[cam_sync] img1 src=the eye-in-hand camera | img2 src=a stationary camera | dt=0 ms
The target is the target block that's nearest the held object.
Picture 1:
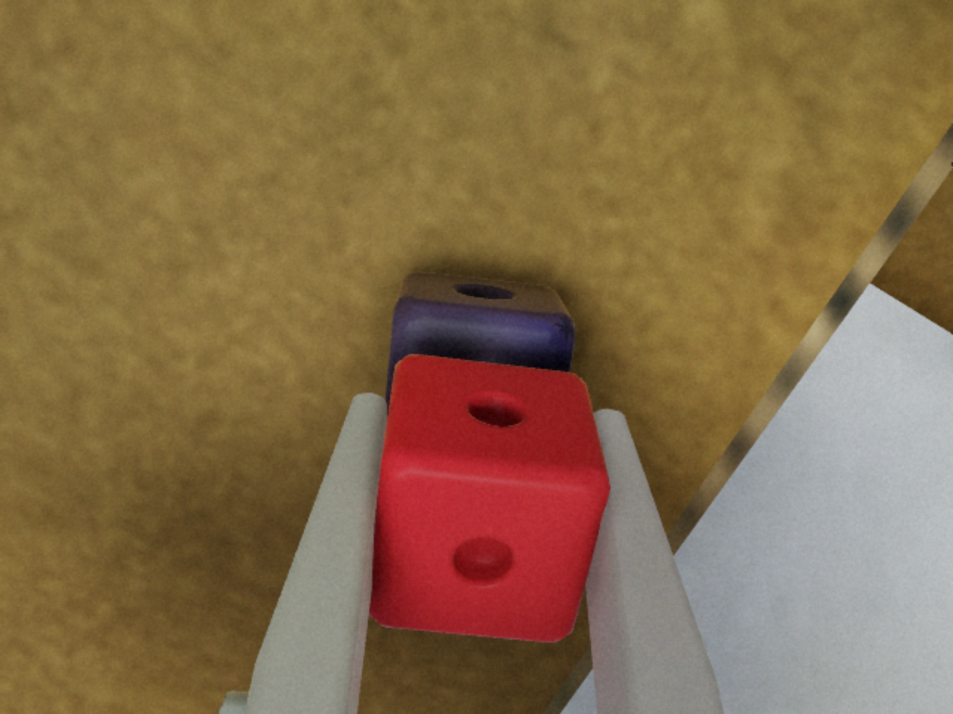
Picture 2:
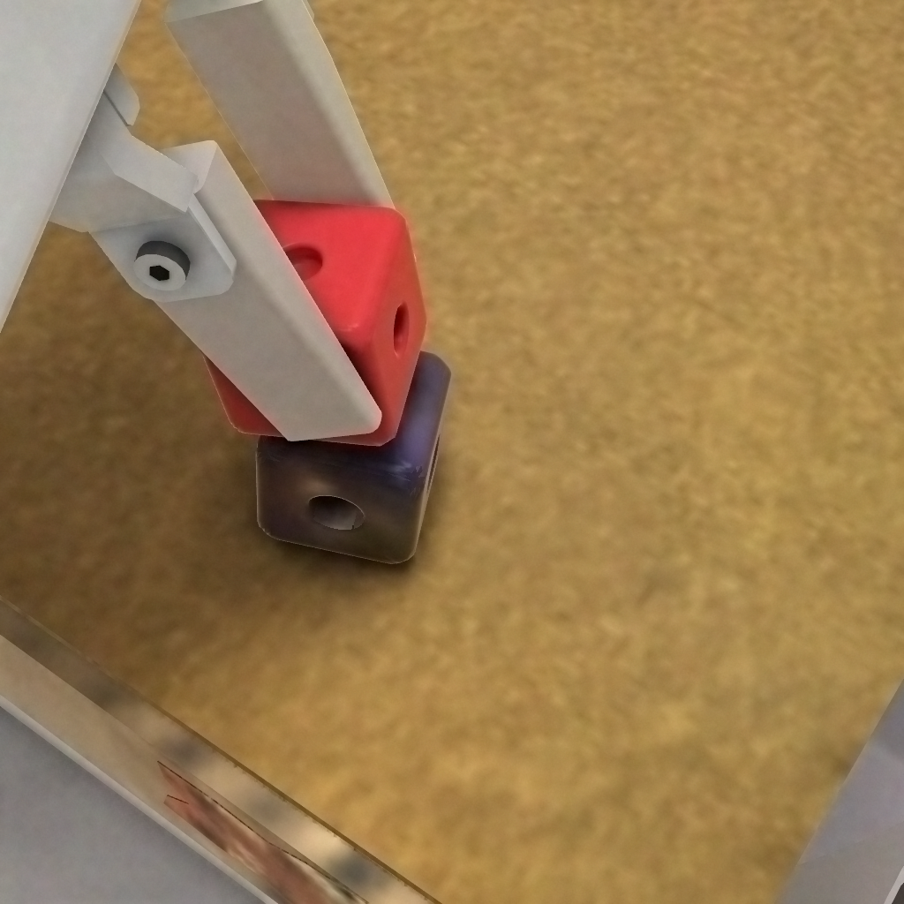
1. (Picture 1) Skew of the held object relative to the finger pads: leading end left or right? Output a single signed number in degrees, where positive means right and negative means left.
0
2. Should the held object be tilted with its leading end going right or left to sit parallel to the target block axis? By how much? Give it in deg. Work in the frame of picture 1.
1° left
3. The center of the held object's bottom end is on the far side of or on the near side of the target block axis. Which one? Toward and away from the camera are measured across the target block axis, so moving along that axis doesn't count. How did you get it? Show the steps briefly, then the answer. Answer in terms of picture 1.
Picture 1: leading end at (479, 437), target block at (476, 399)
Picture 2: leading end at (333, 378), target block at (357, 398)
Let g be the gap along the axis, d the offset away from picture 1's camera, and s the offset to the right in picture 1
s ≈ 0.2 mm
In picture 1 it looks 6.8 mm out along the axis: 0.32 g + 0.95 d = 6.8
In picture 2 it looks 3.6 mm out along the axis: 0.6 g - 0.01 d - 0.8 s = 3.6
Solving: g = 6.4 mm, d = 5.0 mm
Final answer: far side
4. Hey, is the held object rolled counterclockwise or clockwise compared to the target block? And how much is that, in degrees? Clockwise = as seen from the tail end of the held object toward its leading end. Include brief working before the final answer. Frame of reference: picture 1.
Across its leading end, its midline runs from (390, 426) to (567, 446)
Matched to the target block, that would run from (390, 428) to (568, 445)
So it's rolled about 1° clockwise
Final answer: 1° clockwise
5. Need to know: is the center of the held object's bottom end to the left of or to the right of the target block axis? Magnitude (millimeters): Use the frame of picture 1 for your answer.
0.2 mm right
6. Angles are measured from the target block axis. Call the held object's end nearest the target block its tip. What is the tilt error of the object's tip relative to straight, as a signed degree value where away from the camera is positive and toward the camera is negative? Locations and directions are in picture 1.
-12°
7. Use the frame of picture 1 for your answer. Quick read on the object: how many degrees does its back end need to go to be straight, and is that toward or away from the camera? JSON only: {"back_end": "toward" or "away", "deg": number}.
{"back_end": "toward", "deg": 12}
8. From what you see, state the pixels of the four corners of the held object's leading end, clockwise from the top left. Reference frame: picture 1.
(399, 347), (585, 370), (551, 516), (382, 498)
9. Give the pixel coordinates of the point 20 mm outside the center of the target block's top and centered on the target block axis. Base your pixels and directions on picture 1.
(478, 438)
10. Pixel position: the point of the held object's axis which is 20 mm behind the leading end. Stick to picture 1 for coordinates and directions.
(481, 506)
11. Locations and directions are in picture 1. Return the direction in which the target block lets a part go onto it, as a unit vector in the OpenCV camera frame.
[-0.02, -0.28, 0.96]
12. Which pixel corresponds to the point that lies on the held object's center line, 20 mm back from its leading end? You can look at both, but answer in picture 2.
(312, 311)
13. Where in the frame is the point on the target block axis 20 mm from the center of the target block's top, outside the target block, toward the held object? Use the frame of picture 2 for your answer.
(361, 335)
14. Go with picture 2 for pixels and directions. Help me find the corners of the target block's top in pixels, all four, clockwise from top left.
(297, 321), (452, 353), (421, 481), (256, 446)
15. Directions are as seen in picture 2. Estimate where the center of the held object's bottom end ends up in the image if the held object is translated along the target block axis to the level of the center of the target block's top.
(332, 397)
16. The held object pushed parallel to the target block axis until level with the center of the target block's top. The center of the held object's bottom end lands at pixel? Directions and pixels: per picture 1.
(478, 424)
